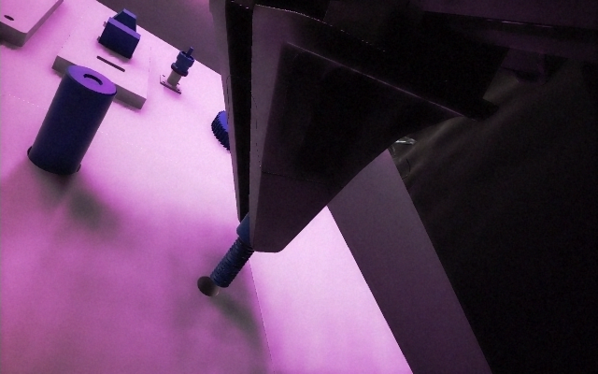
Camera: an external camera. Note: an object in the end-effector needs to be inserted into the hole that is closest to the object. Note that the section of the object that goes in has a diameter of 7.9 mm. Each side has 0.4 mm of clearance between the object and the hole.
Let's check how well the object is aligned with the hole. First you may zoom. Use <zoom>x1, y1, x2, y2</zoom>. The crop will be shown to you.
<zoom>160, 220, 260, 320</zoom>
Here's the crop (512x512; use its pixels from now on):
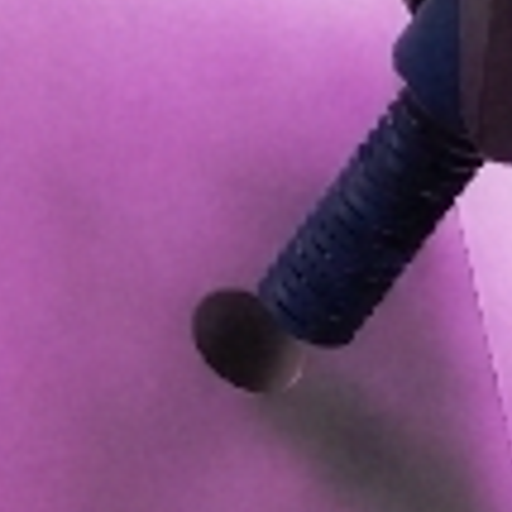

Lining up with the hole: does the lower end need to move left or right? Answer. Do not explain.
Left

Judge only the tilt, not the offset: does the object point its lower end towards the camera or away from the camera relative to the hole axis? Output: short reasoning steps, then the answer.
If it were straight, the object would be seen about 49° from end-on
It's seen about 62° from end-on
Its upper end leans 62 - 49 = 13° away from the camera, so its lower end points towards the camera
Final answer: Towards
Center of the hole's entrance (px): (249, 339)
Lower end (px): (304, 311)
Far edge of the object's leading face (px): (322, 291)
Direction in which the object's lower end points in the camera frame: [-0.59, 0.79, 0.15]
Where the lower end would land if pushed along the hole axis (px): (267, 354)
